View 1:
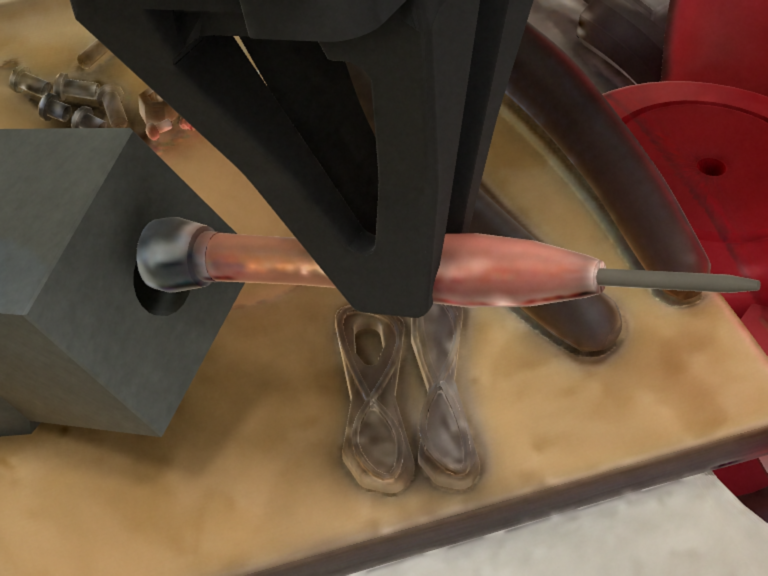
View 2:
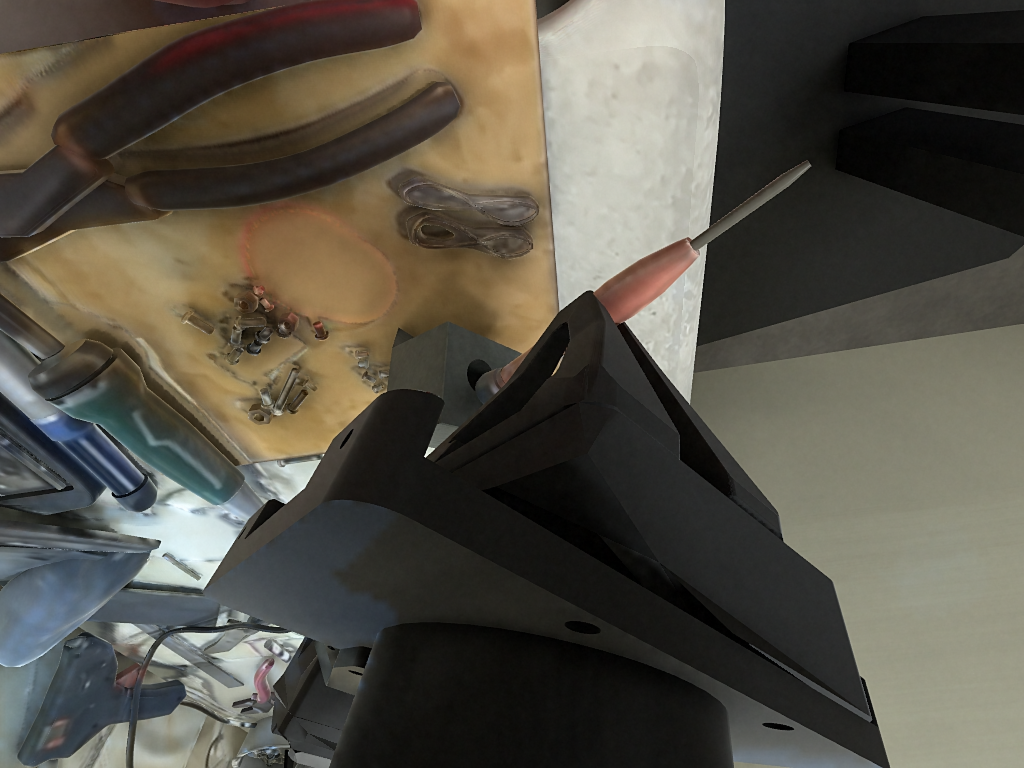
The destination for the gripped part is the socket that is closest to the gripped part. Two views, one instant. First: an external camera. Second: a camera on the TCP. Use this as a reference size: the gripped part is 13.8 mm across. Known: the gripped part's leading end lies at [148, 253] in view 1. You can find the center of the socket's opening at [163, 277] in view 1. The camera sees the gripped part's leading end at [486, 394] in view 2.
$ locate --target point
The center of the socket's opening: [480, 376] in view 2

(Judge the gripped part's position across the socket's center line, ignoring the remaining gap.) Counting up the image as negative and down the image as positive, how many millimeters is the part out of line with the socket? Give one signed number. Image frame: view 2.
+7 mm

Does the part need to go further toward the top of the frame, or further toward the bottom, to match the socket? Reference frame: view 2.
Further toward the top

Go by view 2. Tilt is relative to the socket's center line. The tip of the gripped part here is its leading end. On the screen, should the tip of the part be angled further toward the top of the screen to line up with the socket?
Yes

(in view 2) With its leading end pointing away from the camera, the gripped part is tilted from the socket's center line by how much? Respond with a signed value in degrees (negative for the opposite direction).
1

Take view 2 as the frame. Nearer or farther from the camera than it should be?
nearer

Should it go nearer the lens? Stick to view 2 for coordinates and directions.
No
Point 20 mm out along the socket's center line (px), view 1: [235, 281]
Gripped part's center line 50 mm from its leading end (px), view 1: [383, 265]
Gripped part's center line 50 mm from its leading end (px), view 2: [577, 329]
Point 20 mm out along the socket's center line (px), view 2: [517, 365]
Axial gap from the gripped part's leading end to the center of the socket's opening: 4 mm
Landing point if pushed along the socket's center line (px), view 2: [480, 396]
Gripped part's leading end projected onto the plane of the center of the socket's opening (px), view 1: [136, 252]
